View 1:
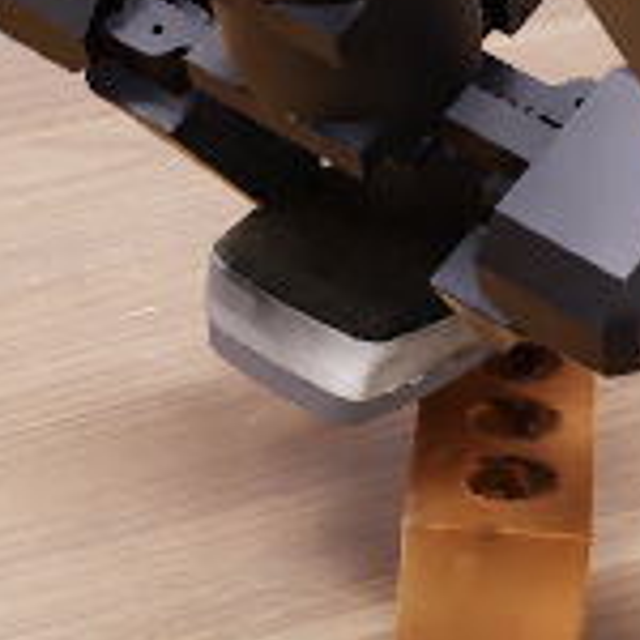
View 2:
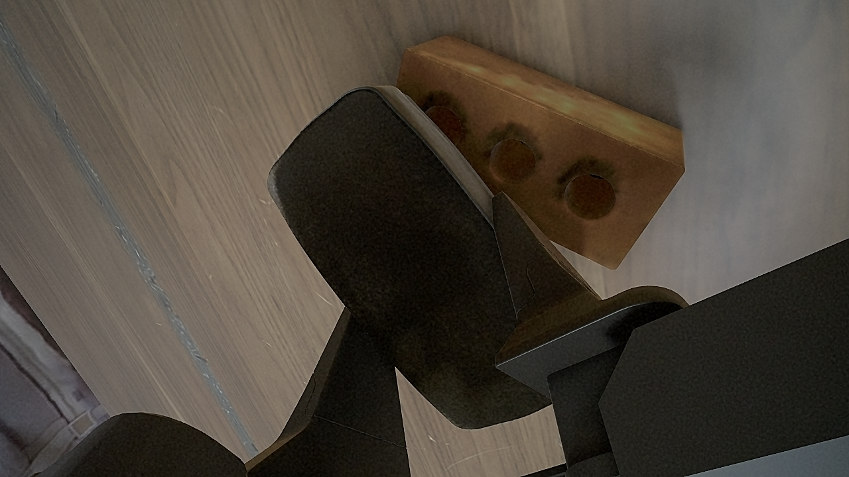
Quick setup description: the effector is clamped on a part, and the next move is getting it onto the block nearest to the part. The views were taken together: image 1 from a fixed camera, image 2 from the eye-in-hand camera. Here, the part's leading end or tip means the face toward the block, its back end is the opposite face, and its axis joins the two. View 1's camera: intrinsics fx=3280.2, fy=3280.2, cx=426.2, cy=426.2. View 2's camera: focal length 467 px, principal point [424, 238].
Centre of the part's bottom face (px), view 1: [393, 313]
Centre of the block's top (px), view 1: [505, 419]
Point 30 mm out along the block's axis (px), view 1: [514, 314]
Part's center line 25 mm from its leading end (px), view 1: [415, 229]
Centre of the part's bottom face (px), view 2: [443, 246]
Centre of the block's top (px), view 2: [511, 162]
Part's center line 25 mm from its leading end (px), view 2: [420, 276]
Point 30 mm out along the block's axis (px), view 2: [485, 196]
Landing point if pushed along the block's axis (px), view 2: [465, 218]
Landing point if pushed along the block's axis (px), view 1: [388, 393]
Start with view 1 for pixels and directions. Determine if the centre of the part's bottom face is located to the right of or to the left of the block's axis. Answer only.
Left
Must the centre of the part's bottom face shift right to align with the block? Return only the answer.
Yes
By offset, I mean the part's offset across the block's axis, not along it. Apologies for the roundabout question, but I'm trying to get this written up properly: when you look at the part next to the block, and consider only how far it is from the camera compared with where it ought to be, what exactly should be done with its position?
Move it closer to the camera
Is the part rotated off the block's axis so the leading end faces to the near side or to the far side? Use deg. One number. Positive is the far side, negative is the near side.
2.8
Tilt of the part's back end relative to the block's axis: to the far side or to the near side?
Near side
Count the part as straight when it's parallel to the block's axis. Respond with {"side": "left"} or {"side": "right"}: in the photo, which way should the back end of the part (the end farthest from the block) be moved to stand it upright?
{"side": "left"}
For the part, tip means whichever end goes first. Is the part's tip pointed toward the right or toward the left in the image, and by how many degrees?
Toward the left, 9.4°
